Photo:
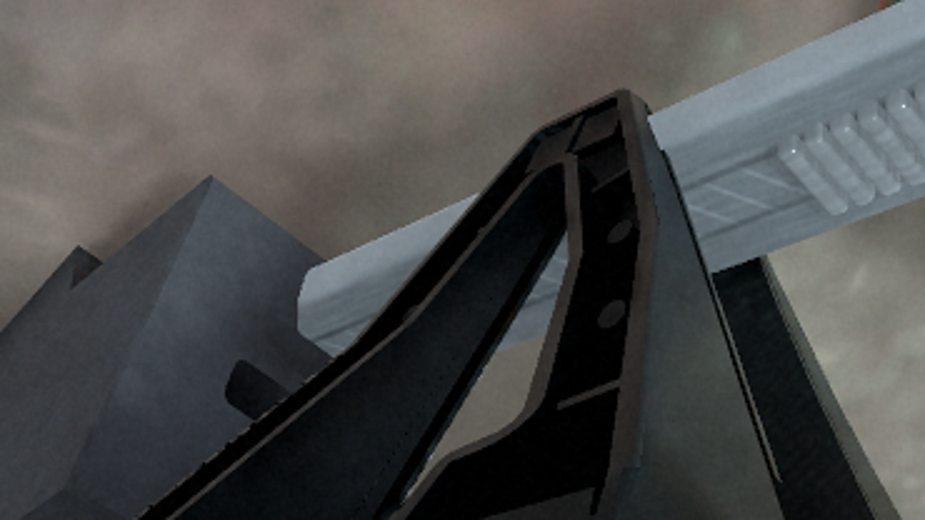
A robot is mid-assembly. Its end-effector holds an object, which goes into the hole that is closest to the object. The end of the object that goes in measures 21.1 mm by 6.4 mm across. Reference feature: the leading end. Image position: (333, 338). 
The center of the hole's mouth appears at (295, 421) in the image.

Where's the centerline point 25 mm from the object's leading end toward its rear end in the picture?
(473, 282)
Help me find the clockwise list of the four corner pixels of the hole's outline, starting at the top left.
(238, 355), (364, 442), (352, 486), (221, 398)
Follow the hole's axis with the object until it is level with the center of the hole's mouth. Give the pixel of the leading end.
(290, 367)
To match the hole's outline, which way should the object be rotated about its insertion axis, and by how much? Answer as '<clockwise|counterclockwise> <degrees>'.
clockwise 5
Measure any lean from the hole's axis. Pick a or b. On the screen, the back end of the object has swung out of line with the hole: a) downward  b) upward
a
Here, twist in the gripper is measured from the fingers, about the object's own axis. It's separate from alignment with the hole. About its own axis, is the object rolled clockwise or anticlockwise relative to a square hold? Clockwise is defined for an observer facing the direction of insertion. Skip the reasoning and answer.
Anticlockwise
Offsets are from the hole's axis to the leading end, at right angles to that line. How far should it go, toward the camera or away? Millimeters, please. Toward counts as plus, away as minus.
+4.7 mm
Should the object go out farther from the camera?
No
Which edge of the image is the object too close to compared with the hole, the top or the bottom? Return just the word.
top
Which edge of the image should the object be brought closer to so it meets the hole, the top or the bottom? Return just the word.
bottom
